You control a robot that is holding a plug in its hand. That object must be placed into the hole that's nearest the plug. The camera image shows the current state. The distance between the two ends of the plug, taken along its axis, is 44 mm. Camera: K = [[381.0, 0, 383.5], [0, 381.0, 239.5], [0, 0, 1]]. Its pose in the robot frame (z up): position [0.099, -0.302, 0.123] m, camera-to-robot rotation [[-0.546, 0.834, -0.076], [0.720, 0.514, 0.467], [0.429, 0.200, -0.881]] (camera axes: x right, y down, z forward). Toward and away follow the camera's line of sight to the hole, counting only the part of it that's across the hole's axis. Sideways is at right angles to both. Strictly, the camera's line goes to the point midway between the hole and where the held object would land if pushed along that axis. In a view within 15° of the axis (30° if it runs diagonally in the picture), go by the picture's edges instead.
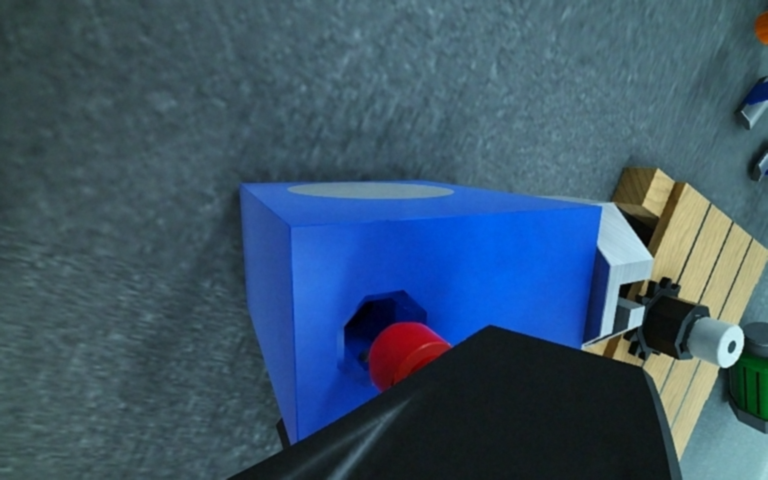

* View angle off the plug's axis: 45°
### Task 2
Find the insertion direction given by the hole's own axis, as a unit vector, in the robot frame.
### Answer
[0.00, 0.00, -1.00]
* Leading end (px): (393, 348)
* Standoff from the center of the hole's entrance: 4 mm
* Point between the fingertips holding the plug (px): (554, 451)
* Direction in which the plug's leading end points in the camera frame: [-0.49, -0.28, 0.83]
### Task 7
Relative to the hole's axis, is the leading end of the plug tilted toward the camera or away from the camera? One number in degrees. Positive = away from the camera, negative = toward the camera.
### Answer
-6
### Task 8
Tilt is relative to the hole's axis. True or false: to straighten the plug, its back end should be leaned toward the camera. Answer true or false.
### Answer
true
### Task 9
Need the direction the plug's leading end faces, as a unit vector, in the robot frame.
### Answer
[-0.02, -0.11, -0.99]
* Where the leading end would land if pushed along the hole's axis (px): (385, 339)
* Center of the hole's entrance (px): (383, 339)
